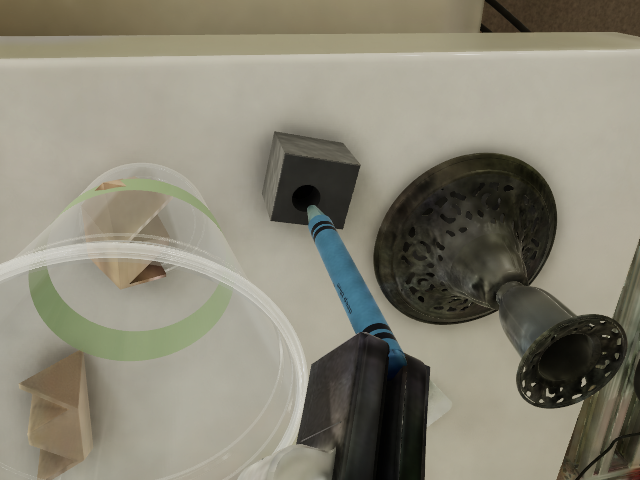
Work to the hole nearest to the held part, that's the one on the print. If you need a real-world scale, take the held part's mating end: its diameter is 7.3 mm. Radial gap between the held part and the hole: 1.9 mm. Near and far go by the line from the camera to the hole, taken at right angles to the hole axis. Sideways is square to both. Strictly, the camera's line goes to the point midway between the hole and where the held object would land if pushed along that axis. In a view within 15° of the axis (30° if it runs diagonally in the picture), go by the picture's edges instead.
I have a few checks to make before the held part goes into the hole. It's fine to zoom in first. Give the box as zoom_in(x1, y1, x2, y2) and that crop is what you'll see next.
zoom_in(230, 110, 390, 270)
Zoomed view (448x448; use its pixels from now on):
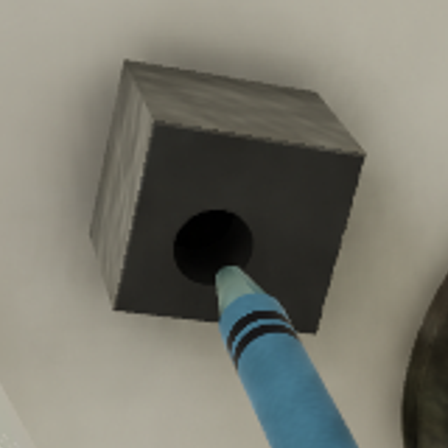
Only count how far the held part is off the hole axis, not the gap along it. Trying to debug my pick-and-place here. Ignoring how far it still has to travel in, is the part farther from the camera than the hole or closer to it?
Closer
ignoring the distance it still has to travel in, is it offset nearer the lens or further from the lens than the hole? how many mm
nearer the lens, 6.7 mm
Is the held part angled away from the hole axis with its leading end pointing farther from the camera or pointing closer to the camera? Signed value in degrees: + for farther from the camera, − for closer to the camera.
-1
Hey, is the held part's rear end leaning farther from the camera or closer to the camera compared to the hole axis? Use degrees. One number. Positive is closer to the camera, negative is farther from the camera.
-1
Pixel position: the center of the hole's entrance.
x=213, y=247
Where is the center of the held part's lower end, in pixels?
x=228, y=276
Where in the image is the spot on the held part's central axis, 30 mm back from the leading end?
x=289, y=398
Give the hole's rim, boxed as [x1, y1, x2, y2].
[173, 209, 253, 284]
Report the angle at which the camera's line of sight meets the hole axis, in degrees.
26°
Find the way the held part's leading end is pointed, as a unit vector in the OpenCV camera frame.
[-0.22, -0.47, 0.85]
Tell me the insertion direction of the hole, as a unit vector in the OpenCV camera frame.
[-0.22, -0.47, 0.86]
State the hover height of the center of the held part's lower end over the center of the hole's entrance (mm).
22.5 mm
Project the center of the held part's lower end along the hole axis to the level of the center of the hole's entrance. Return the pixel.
x=195, y=206
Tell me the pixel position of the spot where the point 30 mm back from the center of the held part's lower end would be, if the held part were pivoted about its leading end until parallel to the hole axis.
x=287, y=396
